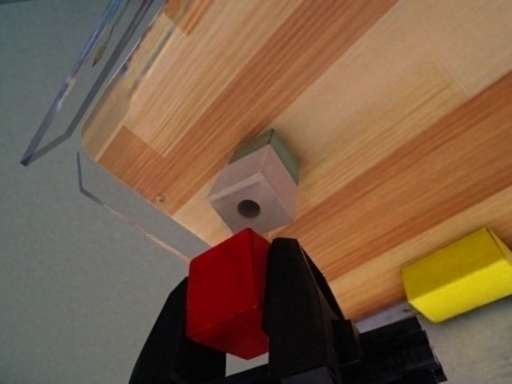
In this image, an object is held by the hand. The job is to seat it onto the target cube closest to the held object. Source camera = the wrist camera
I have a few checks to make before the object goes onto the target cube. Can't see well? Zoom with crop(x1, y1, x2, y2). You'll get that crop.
crop(90, 20, 390, 320)
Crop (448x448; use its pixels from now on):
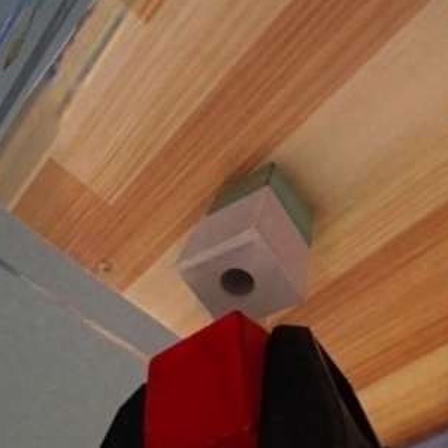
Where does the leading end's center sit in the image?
(231, 358)
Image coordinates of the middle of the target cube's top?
(238, 285)
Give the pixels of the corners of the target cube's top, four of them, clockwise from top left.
(170, 267), (254, 227), (307, 302), (224, 334)
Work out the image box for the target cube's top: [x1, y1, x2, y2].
[170, 227, 307, 334]
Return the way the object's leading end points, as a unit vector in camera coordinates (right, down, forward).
[-0.09, -0.69, 0.72]
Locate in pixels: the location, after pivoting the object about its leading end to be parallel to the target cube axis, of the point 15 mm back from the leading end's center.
(218, 406)
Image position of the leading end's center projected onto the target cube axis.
(218, 355)
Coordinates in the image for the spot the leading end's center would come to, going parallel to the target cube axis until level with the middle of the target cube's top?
(249, 288)
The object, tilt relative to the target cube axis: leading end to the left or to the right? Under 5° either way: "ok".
left
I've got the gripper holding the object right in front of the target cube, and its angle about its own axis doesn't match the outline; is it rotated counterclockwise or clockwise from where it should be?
It's rotated 5° counterclockwise from where it should be.
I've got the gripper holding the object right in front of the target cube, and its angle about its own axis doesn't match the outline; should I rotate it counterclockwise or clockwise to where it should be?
Rotate it 5° clockwise.
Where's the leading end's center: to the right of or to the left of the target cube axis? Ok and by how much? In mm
3.5 mm right
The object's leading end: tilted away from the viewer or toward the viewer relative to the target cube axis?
toward
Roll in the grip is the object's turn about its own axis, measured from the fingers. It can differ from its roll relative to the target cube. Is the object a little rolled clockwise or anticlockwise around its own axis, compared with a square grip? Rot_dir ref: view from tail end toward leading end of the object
anticlockwise
